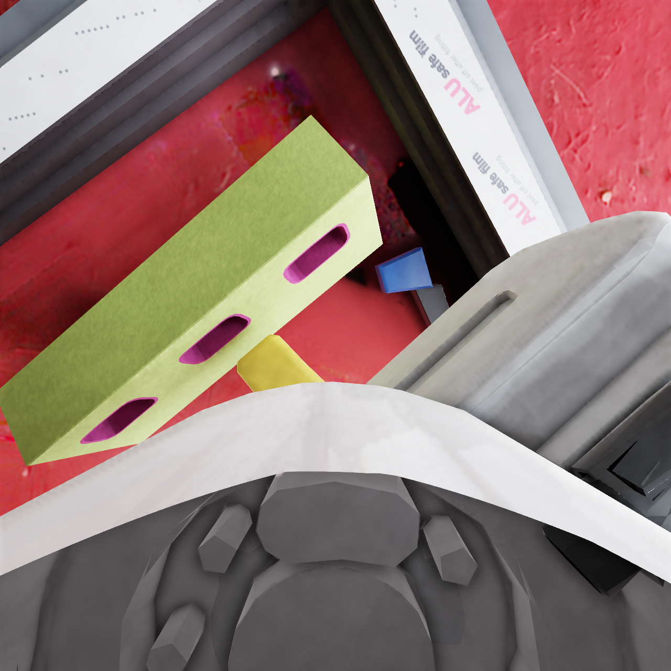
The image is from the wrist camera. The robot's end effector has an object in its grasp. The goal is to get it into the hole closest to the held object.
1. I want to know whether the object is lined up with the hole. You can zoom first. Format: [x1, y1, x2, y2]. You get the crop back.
[130, 240, 340, 450]
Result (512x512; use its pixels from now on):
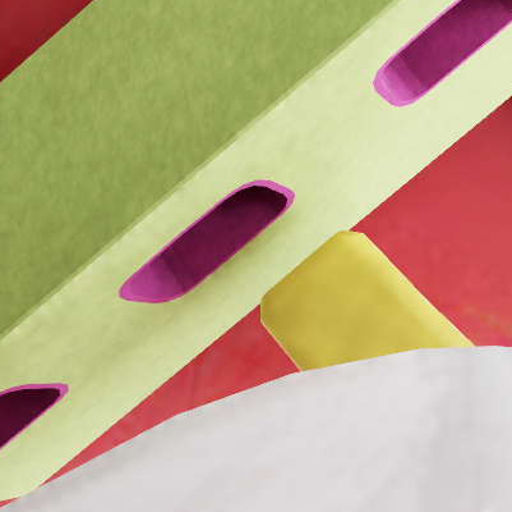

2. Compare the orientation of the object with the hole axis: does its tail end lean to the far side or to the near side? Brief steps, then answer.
Leading end at [304, 266]
20 mm back along its center line: [367, 339]
If it were straight, that would be at [358, 344]
The difference has a component of 2.9 px to the far side
At about 1.22 px/mm, that's 2.9 / 1.22 = 2.4 mm
Its tail end leans asin(2.4 / 20) = 7° that way, so its leading end points to the near side
Final answer: Far side

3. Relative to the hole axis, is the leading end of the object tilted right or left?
Left

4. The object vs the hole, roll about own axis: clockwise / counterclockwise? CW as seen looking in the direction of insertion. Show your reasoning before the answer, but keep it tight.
Across its leading end, its midline runs from [258, 305] to [349, 228]
Matched to the hole, that would run from [263, 306] to [346, 226]
So it's rolled about 13° clockwise
Final answer: Clockwise

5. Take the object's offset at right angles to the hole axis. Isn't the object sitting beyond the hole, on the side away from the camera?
Yes

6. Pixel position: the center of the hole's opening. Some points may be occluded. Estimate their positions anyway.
[209, 243]

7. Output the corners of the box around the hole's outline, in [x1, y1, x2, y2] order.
[127, 186, 286, 298]

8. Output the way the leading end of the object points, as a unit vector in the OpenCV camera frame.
[-0.67, -0.73, 0.11]

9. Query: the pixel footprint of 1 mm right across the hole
5.3

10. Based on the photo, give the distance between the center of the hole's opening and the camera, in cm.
17.7 cm

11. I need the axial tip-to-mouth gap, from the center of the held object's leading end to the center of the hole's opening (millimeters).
12.1 mm

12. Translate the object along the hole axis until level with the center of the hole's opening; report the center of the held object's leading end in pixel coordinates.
[273, 222]
